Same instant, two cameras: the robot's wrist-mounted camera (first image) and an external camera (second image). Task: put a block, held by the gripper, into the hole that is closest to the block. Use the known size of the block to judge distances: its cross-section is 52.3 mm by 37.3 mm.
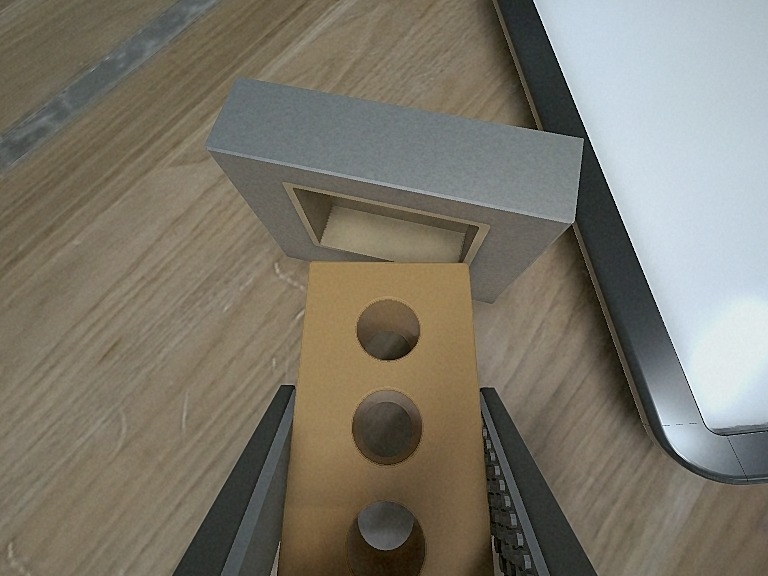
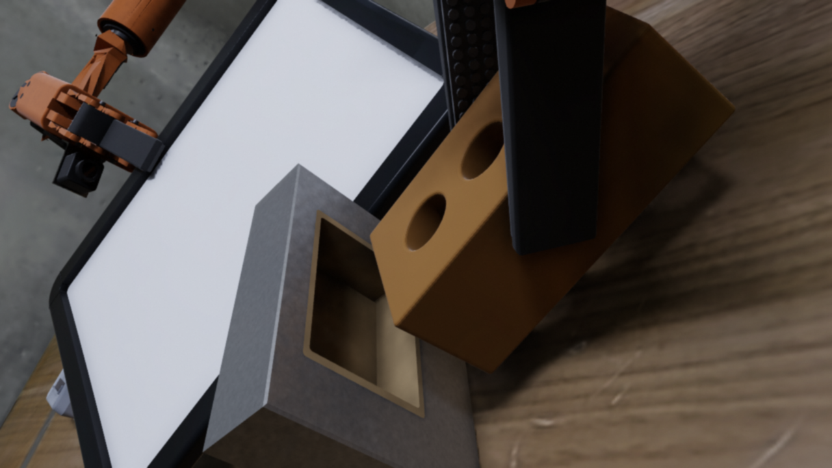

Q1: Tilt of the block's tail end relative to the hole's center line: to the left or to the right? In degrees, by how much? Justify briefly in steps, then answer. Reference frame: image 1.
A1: Leading end at (388, 283)
50 mm back along its center line: (386, 426)
If it were straight, that would be at (351, 421)
The difference has a component of 34.0 px to the right
At about 3.05 px/mm, that's 34.0 / 3.05 = 11.1 mm
Its tail end leans asin(11.1 / 50) = 13° that way, so its leading end points to the left
Answer: 13° right

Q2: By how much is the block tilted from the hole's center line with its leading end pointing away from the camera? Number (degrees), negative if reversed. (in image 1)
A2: +7

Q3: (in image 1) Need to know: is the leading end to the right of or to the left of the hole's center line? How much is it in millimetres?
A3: 5.5 mm right

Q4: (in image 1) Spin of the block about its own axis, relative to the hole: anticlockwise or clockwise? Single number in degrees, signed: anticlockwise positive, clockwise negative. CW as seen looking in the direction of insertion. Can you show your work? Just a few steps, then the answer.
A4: Across its leading end, its midline runs from (318, 282) to (458, 284)
Matched to the hole, that would run from (319, 282) to (458, 283)
So it's rolled about 1° clockwise
Answer: -1

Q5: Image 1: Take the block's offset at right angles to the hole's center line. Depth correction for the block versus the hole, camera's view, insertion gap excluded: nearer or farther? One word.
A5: nearer

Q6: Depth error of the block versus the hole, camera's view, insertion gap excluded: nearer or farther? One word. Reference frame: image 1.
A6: farther
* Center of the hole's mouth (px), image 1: (385, 237)
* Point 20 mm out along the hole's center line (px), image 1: (370, 291)
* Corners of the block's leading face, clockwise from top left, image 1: (309, 259), (469, 261), (450, 301), (326, 300)
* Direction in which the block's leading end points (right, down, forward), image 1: [0.02, -0.92, 0.38]
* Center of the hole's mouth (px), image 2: (367, 307)
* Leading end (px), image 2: (425, 301)
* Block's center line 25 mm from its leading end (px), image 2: (474, 244)
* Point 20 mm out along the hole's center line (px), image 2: (412, 273)
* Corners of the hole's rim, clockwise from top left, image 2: (321, 216), (410, 276), (419, 408), (309, 349)
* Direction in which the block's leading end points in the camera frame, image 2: [-0.60, 0.75, 0.29]
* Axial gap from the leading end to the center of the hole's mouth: 11.4 mm
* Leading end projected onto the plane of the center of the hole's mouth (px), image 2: (401, 319)
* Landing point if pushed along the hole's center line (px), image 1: (395, 256)

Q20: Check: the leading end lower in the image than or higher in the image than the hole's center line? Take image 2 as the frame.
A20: Lower

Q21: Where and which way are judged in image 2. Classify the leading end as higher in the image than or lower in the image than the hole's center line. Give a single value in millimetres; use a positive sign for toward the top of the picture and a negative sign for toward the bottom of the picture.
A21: -9.5
